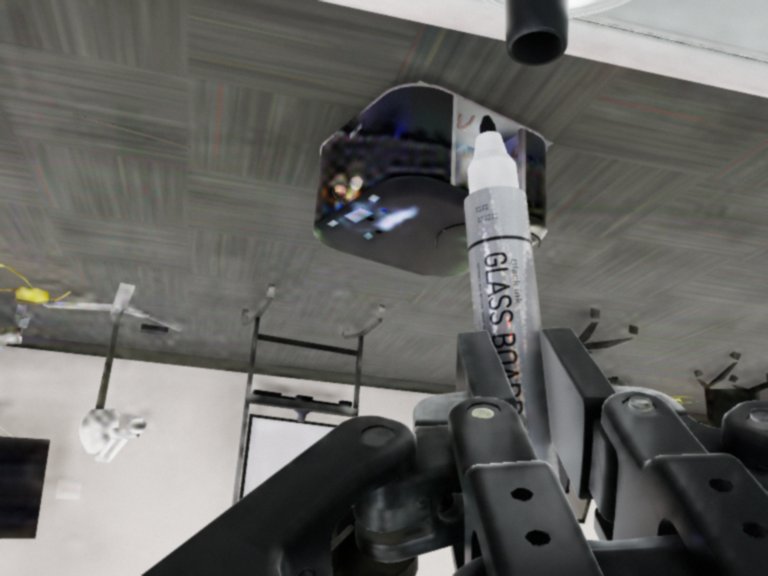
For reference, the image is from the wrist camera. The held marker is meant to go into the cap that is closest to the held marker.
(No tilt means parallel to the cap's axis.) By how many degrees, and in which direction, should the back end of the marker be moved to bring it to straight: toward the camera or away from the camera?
2°, toward the camera
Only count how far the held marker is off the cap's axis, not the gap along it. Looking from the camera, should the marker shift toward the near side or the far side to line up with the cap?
Near side
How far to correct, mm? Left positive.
-13.1 mm
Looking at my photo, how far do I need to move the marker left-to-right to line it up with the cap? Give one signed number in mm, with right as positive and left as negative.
+13.1 mm
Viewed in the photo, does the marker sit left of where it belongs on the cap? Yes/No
Yes
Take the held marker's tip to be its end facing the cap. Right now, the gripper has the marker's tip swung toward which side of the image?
Left
